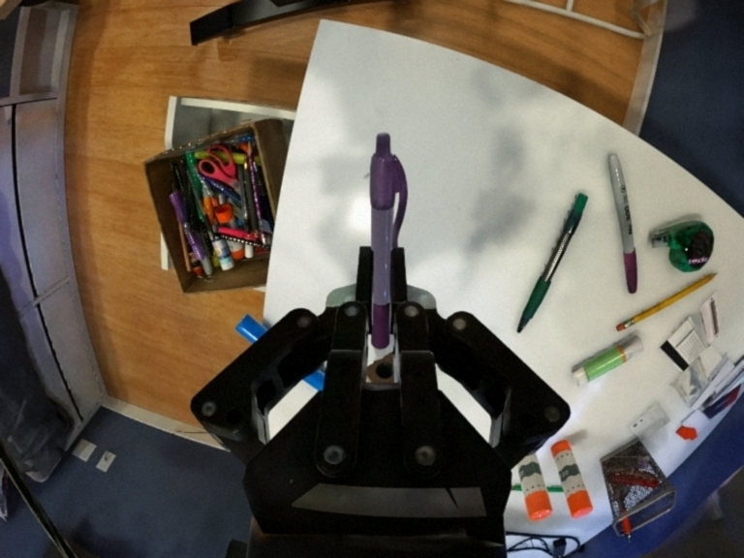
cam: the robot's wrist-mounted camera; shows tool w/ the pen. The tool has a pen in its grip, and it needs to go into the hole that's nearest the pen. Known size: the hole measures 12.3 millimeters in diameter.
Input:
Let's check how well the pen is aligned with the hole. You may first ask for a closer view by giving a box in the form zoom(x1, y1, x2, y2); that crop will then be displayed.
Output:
zoom(320, 310, 420, 410)
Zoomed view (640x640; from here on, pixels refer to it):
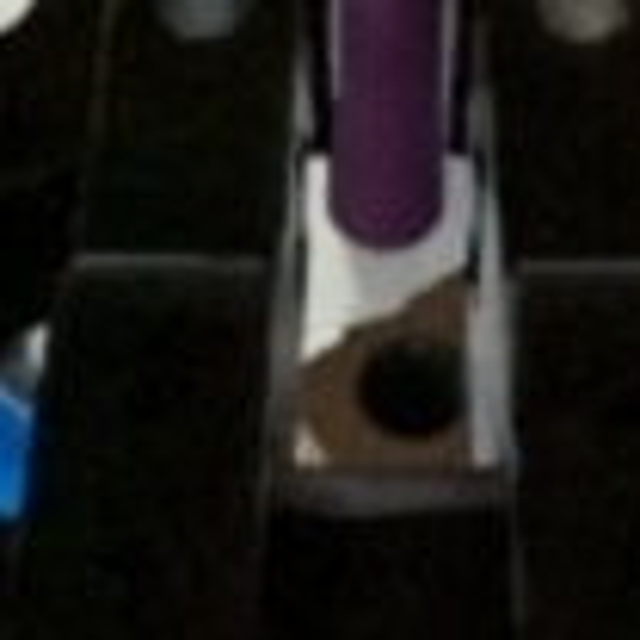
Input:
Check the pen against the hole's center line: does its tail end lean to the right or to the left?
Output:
Right
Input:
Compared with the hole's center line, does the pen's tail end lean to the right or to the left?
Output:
Right
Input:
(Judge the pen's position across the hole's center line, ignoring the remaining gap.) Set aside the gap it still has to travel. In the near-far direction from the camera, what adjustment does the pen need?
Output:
Move it farther from the camera.
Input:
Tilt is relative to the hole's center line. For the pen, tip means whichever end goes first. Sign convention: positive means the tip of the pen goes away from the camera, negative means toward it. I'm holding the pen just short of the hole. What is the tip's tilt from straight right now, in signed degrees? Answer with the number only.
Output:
-8
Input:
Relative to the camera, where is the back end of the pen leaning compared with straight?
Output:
Away from the camera
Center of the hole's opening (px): (413, 387)
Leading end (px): (383, 299)
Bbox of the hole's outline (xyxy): [359, 338, 467, 437]
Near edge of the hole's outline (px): (424, 436)
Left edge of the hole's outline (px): (360, 399)
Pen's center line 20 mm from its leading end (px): (385, 176)
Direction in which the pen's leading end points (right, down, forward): [0.01, 0.75, 0.67]
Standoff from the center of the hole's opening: 28 mm
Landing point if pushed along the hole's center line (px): (408, 409)
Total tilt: 11°
